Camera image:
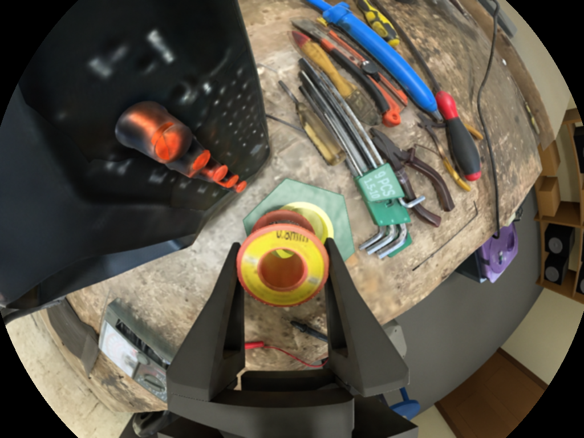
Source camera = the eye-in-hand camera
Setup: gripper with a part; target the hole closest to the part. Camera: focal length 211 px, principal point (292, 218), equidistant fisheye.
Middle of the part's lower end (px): (283, 242)
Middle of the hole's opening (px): (300, 236)
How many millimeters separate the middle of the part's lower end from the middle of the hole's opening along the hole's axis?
Hard to tell when looking along the axis: roughly 19 to 38 mm. A look from the side would settle it.
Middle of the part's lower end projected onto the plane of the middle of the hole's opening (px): (283, 235)
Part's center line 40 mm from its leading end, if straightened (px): (281, 259)
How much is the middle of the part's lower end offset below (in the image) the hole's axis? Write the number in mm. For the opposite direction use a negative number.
-1.3
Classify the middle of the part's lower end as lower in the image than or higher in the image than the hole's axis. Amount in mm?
Higher, 1.3 mm
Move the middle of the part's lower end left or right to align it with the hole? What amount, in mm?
Right, 13.8 mm
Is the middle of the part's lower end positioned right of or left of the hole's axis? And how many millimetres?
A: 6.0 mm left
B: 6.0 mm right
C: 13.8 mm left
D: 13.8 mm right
C
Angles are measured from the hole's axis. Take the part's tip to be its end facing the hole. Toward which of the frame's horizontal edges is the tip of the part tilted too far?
Toward the top edge
